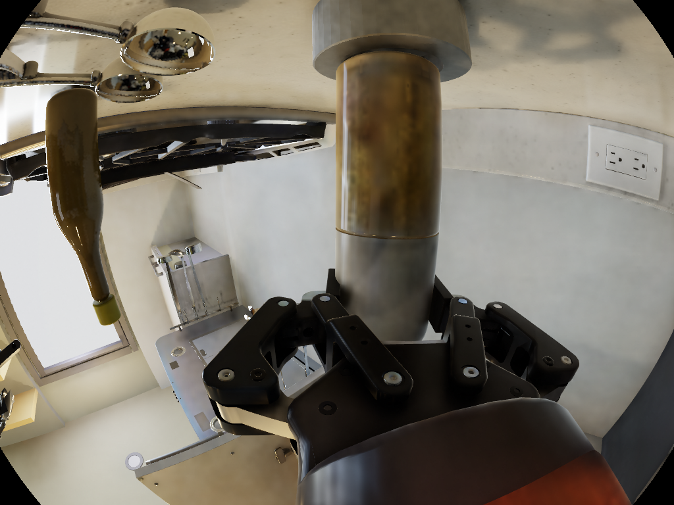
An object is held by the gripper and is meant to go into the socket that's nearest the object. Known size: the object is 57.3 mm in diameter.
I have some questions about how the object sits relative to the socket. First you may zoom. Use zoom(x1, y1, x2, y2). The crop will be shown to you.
zoom(230, 10, 630, 410)
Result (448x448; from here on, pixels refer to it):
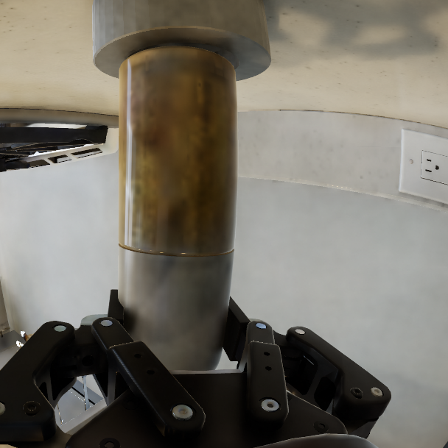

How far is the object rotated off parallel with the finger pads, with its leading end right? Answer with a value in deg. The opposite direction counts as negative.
-2

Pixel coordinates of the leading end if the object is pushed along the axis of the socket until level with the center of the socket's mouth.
(176, 60)

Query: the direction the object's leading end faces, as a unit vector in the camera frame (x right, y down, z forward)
[0.00, -0.97, -0.25]

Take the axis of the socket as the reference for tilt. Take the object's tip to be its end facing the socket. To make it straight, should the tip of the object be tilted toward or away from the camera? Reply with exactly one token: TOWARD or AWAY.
TOWARD

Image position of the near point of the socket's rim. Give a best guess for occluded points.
(181, 42)

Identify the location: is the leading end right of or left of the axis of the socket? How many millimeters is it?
left, 3 mm

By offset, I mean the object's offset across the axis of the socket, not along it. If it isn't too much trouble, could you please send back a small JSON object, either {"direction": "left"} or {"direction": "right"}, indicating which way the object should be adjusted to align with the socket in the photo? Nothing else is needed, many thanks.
{"direction": "right"}

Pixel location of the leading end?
(177, 70)

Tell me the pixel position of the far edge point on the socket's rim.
(182, 79)

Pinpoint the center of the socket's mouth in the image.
(182, 63)

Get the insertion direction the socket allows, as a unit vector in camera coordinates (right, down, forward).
[-0.03, -0.94, -0.34]

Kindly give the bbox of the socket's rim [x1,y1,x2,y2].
[125, 42, 239, 78]

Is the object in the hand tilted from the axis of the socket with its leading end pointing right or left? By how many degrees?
right, 1°

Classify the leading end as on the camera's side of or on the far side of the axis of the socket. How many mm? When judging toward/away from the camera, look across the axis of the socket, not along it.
camera's side, 5 mm

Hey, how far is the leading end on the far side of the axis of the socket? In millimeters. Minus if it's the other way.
-5
